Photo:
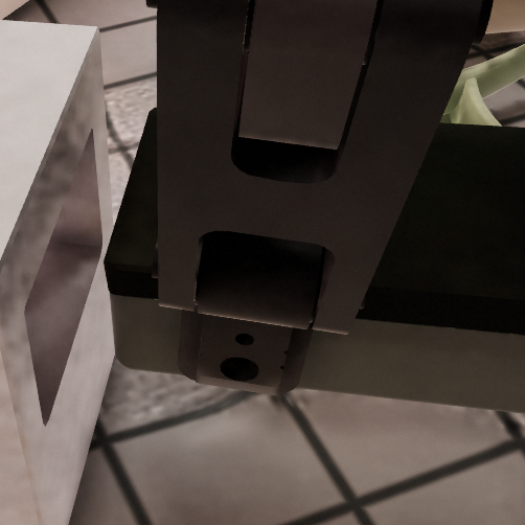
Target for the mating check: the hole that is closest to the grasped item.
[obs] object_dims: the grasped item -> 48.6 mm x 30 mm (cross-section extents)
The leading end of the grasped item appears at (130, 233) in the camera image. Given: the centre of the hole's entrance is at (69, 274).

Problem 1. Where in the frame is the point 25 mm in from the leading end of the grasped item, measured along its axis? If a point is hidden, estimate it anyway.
(253, 243)
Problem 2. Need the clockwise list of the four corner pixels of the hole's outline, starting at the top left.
(93, 124), (103, 247), (44, 432), (22, 312)
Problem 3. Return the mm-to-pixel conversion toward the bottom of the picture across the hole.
4.9
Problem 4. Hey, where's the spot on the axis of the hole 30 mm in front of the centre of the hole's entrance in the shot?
(217, 291)
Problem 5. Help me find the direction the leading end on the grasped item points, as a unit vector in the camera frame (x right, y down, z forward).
[-0.98, -0.10, 0.19]
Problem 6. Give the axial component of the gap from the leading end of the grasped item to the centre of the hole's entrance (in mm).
11
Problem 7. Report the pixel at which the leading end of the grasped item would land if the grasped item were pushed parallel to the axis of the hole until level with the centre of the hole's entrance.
(78, 227)
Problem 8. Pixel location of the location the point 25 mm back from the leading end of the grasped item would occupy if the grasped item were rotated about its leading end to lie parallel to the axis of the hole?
(253, 246)
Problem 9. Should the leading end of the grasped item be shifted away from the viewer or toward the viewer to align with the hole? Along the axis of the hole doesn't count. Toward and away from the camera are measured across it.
Toward
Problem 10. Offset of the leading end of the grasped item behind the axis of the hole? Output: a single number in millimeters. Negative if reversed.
+4
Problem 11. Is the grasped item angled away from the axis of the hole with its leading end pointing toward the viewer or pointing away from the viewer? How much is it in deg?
1° away
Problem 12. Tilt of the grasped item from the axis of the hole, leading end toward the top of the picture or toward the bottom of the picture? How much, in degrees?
1° down
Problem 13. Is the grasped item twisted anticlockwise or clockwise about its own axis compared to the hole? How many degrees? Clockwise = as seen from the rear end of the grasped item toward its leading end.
1° anticlockwise
